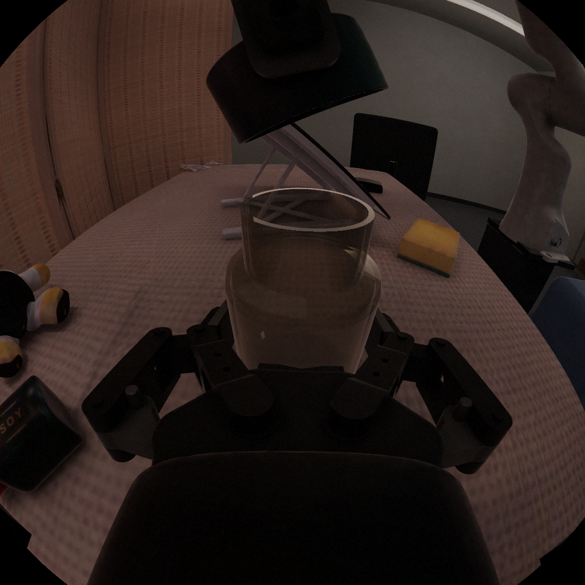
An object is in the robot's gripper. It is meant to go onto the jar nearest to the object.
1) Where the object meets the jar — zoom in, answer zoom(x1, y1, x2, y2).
zoom(200, 10, 480, 290)
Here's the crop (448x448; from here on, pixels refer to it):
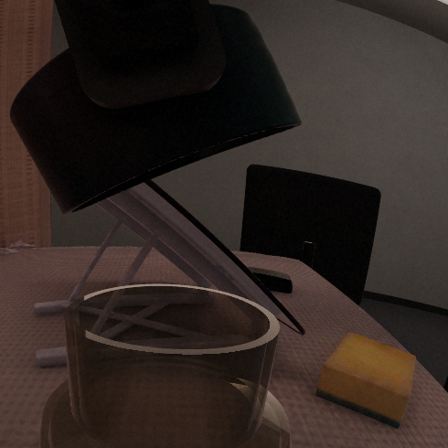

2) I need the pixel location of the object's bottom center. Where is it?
[180, 163]

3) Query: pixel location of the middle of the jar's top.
[172, 310]

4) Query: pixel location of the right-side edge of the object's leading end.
[298, 126]

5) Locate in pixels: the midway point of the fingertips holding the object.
[159, 115]

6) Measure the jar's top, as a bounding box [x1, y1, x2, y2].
[64, 284, 280, 354]

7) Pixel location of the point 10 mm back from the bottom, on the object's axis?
[163, 127]

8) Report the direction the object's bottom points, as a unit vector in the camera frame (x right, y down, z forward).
[0.42, 0.73, 0.54]

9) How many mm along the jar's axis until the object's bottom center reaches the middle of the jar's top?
37.7 mm

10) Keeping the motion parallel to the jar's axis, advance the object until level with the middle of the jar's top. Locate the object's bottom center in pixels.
[173, 309]

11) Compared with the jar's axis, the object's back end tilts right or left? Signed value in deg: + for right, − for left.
-26.0

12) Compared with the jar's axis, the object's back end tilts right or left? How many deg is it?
left, 26.0°

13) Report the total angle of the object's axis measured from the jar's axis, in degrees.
26.0°
